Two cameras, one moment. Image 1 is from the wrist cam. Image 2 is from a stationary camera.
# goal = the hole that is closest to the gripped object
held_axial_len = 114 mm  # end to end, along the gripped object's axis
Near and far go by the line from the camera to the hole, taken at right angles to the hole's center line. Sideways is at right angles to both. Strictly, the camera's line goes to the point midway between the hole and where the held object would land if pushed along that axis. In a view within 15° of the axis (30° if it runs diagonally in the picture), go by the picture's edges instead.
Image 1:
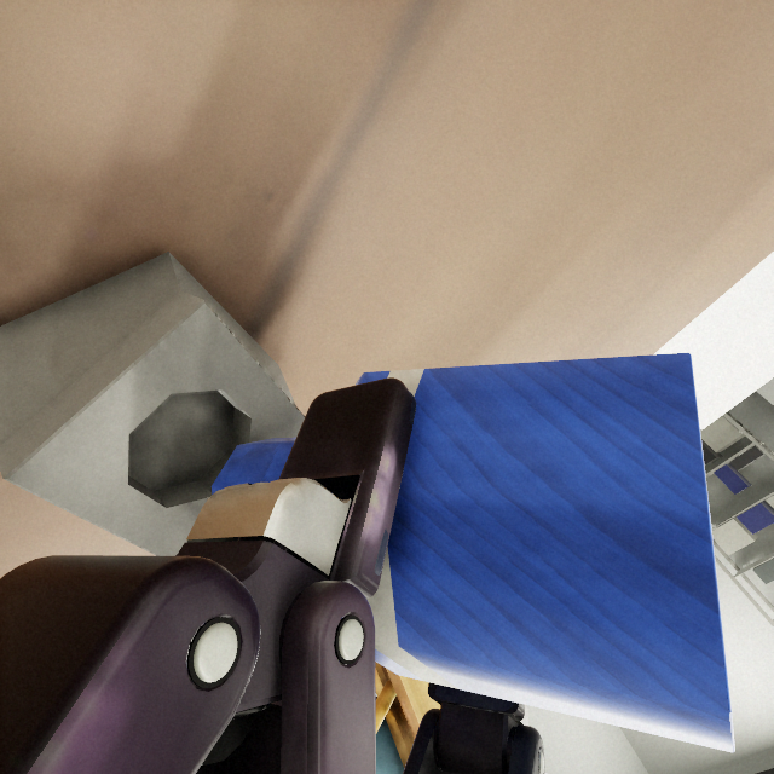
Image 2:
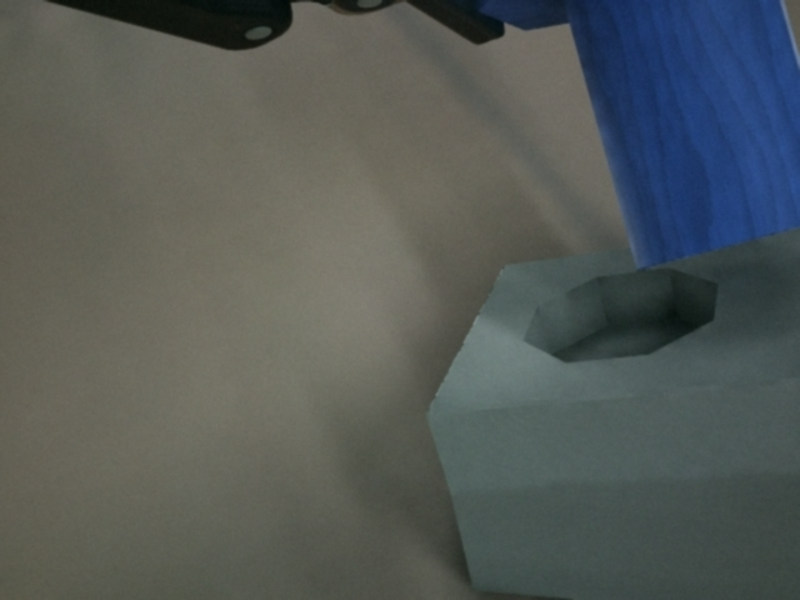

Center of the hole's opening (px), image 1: (194, 448)
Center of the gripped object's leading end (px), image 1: (261, 495)
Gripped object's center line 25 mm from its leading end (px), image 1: (320, 499)
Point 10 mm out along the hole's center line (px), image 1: (210, 462)
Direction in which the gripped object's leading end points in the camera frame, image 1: [-0.82, 0.09, 0.56]
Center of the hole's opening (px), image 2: (620, 312)
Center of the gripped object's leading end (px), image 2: (739, 243)
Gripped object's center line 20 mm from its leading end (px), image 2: (709, 133)
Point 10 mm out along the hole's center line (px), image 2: (609, 264)
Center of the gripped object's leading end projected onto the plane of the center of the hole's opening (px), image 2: (748, 293)
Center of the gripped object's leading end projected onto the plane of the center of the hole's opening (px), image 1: (245, 482)
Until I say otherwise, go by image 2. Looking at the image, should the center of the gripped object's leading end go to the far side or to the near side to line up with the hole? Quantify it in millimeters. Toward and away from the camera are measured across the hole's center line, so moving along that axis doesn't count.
2.2 mm to the far side
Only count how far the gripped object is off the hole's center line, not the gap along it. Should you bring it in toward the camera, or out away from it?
Out away from it
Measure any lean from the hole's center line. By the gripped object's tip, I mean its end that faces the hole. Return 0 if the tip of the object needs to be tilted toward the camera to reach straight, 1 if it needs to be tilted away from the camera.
1
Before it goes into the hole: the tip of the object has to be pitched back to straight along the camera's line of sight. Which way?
Away from the lens
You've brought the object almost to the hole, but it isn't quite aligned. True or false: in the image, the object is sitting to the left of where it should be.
False
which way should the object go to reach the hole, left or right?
left
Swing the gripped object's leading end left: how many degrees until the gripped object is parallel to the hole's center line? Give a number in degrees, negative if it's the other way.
+4
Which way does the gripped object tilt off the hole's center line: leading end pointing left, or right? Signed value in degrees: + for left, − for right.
-4
